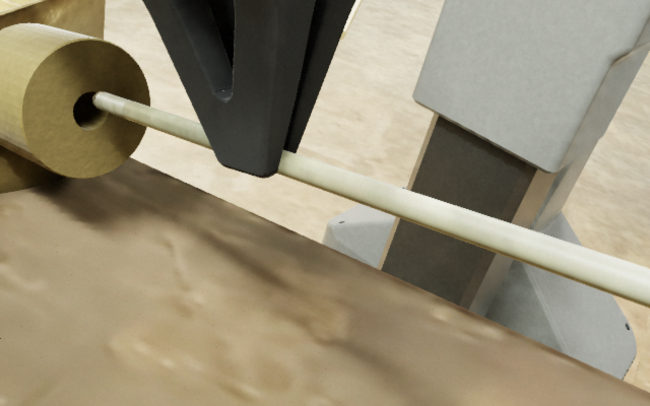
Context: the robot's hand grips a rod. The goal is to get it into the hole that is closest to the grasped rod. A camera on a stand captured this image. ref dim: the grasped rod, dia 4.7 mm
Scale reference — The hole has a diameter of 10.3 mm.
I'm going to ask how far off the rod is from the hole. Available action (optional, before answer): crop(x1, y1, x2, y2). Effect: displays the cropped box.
crop(60, 30, 170, 140)
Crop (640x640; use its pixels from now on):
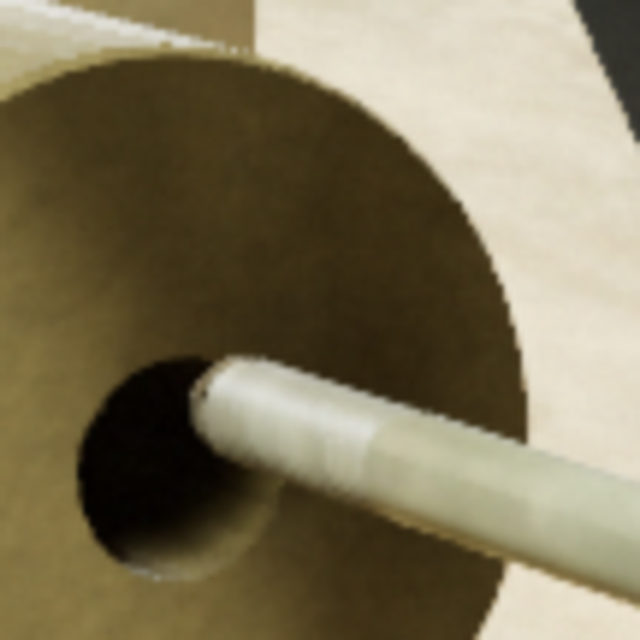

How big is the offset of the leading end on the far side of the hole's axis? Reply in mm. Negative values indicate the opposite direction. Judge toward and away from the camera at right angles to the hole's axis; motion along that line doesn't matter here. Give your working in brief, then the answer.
Leading end at (220, 401), hole at (183, 470)
Gap along the axis ≈ 3.9 mm
Pushed straight in, it lands at (174, 384)
Its miss has a component of 37.1 px towards the camera
Scale that way ≈ 20.12 px/mm
Offset = 37.1 / 20.12 = 1.8 mm
Answer: -1.8

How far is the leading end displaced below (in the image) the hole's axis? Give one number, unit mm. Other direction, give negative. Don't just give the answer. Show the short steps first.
Leading end at (220, 401), hole at (183, 470)
Gap along the axis ≈ 3.9 mm
Pushed straight in, it lands at (174, 384)
Its miss has a component of 77.0 px up in the image
Scale that way ≈ 22.14 px/mm
Offset = 77.0 / 22.14 = 3.5 mm
Answer: -3.5

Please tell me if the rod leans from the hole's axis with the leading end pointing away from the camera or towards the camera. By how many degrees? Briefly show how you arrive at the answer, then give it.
If it were straight, the rod would be seen about 32° from end-on
It's seen about 30° from end-on
Its rear end leans 32 - 30 = 2° towards the camera, so its leading end points away from the camera
Answer: Away, 2°
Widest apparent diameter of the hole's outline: 225 px
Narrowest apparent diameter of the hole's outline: 203 px
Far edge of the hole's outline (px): (277, 503)
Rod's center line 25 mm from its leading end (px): (531, 507)
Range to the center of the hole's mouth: 18.7 cm
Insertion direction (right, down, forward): [-0.75, -0.29, 0.60]
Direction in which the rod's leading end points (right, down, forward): [-0.72, -0.27, 0.64]
